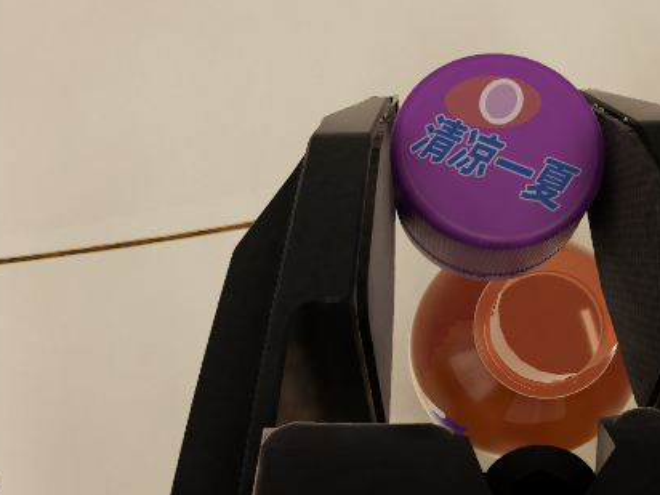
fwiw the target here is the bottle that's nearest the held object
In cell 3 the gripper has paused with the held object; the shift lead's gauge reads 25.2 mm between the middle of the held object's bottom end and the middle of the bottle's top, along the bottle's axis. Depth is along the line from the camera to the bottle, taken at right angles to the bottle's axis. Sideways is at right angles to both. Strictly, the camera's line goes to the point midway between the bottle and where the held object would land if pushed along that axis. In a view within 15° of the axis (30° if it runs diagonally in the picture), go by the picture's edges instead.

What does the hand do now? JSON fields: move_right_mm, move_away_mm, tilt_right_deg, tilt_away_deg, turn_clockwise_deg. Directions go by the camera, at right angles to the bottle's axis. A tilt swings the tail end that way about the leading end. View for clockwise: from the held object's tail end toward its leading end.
{"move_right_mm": 20.6, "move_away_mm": -6.0, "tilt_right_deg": -1, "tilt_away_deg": 0, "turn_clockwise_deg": 0}
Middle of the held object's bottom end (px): x=488, y=190
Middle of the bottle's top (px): x=562, y=311
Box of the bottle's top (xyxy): [498, 250, 624, 374]
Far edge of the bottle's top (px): x=587, y=256
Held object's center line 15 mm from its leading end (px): x=497, y=150
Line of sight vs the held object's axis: 22°
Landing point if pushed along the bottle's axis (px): x=478, y=237
